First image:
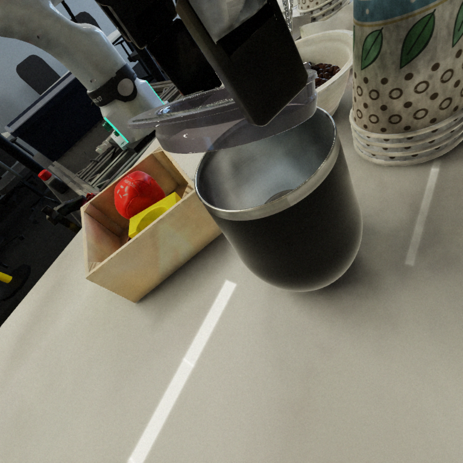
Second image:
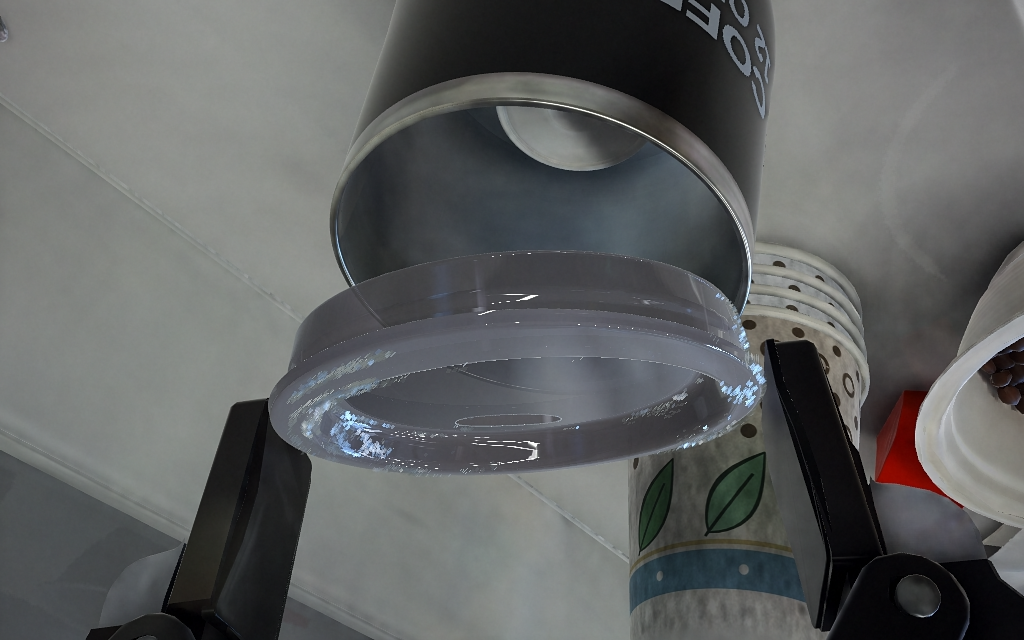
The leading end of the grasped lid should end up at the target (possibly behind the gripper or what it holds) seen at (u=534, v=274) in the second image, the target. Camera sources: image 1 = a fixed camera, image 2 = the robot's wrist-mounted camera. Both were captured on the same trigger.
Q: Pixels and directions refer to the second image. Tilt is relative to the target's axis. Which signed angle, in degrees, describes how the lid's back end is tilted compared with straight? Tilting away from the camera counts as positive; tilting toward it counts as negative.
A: +16°
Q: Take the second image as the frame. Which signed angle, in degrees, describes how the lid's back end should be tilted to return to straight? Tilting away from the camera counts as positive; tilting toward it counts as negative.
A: -16°
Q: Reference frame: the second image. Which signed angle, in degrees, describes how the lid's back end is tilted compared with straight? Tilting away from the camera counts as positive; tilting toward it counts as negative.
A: +16°
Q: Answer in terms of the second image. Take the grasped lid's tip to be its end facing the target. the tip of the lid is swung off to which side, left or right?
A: left
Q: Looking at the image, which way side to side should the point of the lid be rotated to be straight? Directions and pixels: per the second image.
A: Right
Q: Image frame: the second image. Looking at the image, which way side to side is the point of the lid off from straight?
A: Left
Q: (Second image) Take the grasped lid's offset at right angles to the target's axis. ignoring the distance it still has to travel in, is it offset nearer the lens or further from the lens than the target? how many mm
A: nearer the lens, 4.0 mm
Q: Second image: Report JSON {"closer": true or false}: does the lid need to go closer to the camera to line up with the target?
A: {"closer": false}
